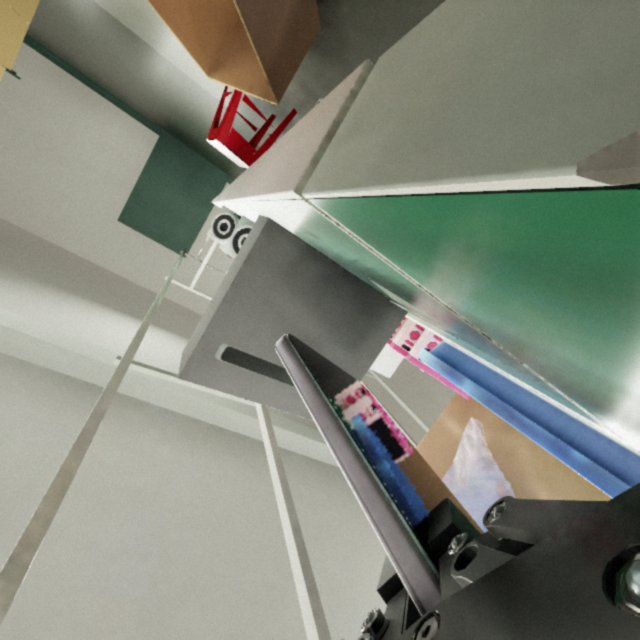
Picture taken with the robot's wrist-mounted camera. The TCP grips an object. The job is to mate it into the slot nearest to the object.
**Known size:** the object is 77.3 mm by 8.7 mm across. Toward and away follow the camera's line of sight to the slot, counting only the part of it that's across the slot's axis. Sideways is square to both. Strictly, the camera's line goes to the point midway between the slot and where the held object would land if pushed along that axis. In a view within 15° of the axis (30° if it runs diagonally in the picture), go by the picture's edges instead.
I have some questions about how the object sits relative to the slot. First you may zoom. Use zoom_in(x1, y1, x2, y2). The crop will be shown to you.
zoom_in(190, 180, 580, 570)
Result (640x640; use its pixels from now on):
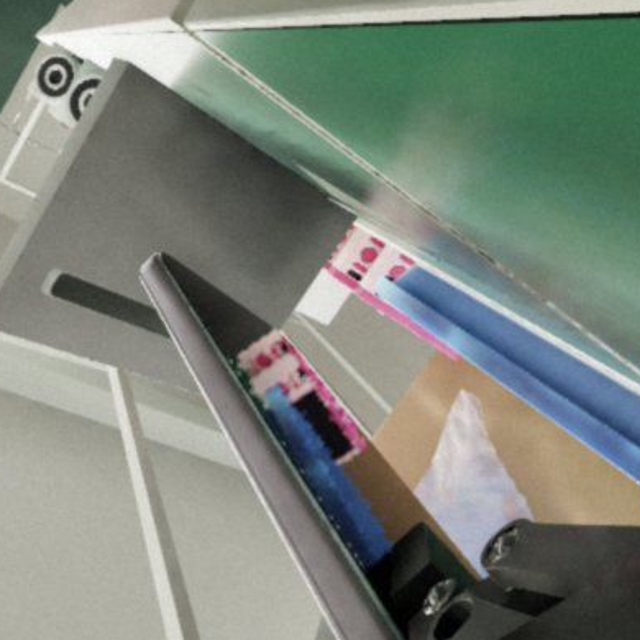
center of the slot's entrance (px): (147, 318)
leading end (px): (218, 302)
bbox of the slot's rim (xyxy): [47, 271, 229, 355]
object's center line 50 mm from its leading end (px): (304, 424)
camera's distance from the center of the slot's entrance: 19.0 cm
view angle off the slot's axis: 34°
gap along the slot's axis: 30.8 mm
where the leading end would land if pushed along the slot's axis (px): (190, 263)
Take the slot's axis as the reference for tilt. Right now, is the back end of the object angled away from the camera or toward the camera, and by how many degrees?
Away from the camera, 12 degrees
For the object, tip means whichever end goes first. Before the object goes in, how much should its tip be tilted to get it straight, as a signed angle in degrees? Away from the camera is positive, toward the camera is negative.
+12°
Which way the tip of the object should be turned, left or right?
It should be turned to the right.
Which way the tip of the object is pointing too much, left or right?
It points too much to the left.
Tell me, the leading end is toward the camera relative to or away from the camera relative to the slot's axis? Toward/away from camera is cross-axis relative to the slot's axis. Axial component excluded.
toward
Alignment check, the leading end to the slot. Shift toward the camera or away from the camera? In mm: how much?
away, 12.4 mm
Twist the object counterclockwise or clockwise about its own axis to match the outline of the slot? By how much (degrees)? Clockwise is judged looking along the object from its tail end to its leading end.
counterclockwise, 11°
